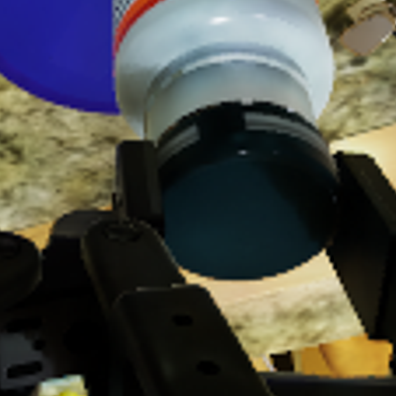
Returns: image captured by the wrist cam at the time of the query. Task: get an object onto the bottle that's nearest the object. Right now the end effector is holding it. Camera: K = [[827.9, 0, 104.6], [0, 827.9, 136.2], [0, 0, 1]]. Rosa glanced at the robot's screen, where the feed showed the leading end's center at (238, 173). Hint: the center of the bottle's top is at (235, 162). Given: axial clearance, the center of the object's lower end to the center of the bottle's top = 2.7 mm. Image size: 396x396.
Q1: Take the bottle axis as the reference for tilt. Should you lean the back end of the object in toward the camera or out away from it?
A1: away
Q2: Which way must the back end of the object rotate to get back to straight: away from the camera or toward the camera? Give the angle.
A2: Away from the camera, 4°
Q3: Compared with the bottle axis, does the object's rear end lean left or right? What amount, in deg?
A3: 0°
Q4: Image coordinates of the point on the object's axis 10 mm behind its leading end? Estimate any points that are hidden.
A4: (243, 208)
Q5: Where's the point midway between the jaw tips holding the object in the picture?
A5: (237, 186)
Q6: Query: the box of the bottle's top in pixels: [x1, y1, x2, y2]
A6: [148, 99, 323, 216]
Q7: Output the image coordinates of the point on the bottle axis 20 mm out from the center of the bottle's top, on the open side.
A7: (246, 239)
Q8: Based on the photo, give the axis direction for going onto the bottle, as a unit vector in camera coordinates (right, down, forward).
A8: [0.00, -0.72, 0.70]
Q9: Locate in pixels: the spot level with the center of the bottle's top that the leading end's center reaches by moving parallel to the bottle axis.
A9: (236, 164)
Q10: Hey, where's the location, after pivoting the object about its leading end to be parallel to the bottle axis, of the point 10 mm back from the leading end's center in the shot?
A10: (243, 211)
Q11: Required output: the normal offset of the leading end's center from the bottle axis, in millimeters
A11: 0.6 mm
